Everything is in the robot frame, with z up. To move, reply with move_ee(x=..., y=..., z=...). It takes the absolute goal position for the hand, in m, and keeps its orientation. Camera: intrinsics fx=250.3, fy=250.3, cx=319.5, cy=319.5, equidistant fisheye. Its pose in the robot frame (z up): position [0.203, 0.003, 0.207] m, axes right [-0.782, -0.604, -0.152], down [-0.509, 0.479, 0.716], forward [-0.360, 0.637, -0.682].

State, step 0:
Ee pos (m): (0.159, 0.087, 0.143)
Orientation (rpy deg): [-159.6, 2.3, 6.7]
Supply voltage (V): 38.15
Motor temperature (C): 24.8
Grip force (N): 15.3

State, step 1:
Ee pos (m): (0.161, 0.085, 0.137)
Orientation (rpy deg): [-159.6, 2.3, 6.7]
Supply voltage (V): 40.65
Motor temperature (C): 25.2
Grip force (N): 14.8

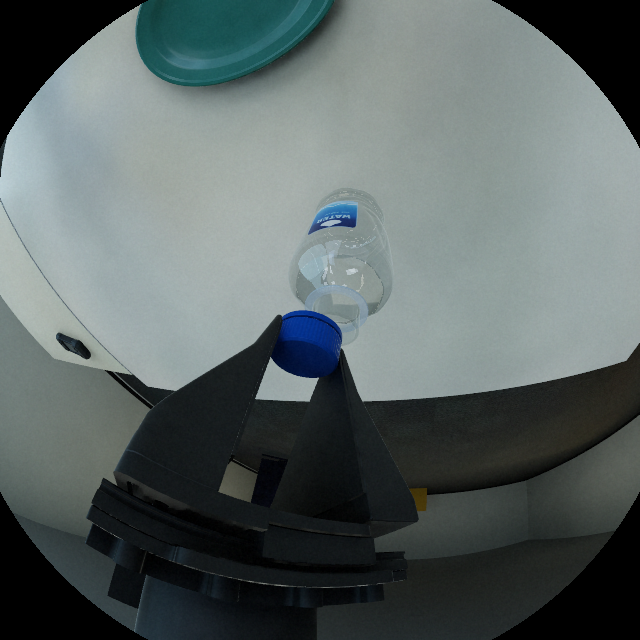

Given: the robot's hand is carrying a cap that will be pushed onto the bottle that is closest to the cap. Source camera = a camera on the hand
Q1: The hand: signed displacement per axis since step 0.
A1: (0.002, -0.002, -0.006)
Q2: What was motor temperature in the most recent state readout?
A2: 25.2 C
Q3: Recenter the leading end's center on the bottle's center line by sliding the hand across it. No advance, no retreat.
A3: move_ee(x=0.153, y=0.079, z=0.137)
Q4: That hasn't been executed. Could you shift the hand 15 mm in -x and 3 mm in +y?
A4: move_ee(x=0.146, y=0.088, z=0.137)
